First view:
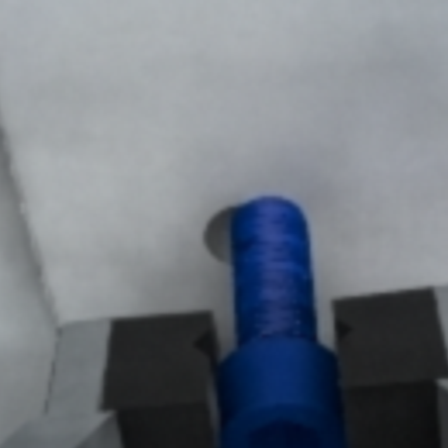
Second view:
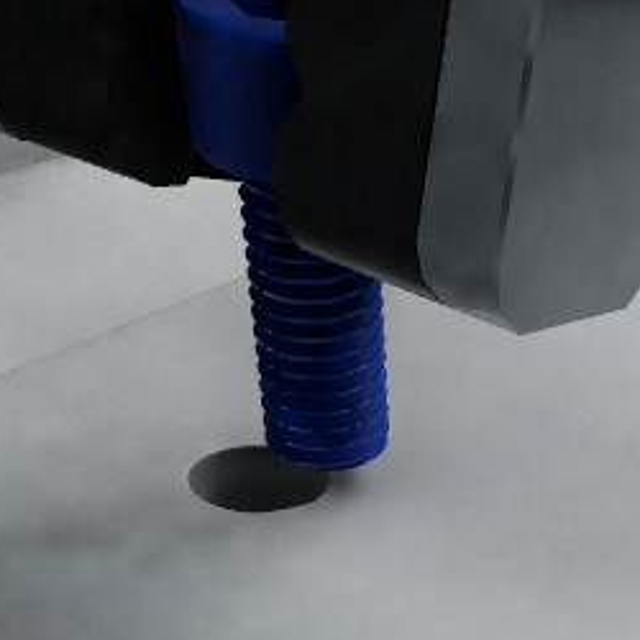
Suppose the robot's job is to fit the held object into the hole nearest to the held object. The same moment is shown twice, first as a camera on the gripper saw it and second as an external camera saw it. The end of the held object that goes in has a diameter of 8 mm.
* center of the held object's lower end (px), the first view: [268, 223]
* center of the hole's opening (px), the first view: [246, 237]
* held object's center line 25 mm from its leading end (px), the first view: [282, 416]
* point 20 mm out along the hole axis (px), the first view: [247, 372]
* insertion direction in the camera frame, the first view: [0.03, -0.64, 0.76]
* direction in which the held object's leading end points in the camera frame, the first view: [-0.01, -0.71, 0.70]
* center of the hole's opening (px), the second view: [258, 477]
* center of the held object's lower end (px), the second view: [328, 439]
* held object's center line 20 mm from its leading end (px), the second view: [305, 145]
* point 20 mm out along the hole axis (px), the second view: [243, 174]
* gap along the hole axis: 2 mm
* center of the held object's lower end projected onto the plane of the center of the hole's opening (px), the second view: [328, 470]
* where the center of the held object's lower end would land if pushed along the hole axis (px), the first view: [268, 209]
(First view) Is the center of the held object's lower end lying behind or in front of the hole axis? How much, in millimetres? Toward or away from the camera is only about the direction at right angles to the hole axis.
in front, 4 mm
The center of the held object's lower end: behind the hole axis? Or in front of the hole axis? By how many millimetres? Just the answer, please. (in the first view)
in front, 4 mm
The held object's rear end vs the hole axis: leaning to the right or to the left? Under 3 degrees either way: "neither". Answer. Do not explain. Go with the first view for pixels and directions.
neither
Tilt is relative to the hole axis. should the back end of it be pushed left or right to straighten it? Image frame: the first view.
left
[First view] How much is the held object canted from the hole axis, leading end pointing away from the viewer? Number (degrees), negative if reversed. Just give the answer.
-5.6
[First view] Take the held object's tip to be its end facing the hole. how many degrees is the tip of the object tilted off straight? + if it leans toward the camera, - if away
+5.6°
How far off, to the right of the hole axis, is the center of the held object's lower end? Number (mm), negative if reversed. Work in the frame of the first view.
2
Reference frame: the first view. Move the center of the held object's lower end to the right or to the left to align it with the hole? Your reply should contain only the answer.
left
